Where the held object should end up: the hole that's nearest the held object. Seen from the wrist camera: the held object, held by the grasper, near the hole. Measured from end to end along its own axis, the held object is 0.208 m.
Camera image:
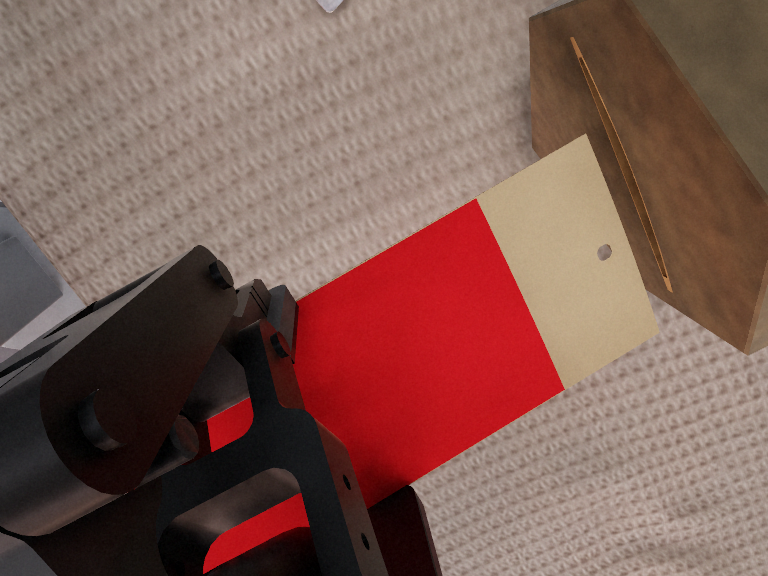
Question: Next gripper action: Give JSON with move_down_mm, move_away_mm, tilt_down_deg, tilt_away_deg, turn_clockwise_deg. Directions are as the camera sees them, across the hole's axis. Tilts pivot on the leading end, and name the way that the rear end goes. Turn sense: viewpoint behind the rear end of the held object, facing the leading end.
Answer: {"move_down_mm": -16.2, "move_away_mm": -2.6, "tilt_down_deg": -2, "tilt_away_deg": 9, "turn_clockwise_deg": 0}
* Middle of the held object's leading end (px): [627, 239]
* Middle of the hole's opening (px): [629, 176]
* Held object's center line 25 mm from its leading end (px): [556, 281]
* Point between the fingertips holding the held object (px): [326, 415]
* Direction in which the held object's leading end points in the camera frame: [0.86, -0.50, 0.06]
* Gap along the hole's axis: 8.7 mm
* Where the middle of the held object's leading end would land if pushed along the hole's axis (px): [654, 225]
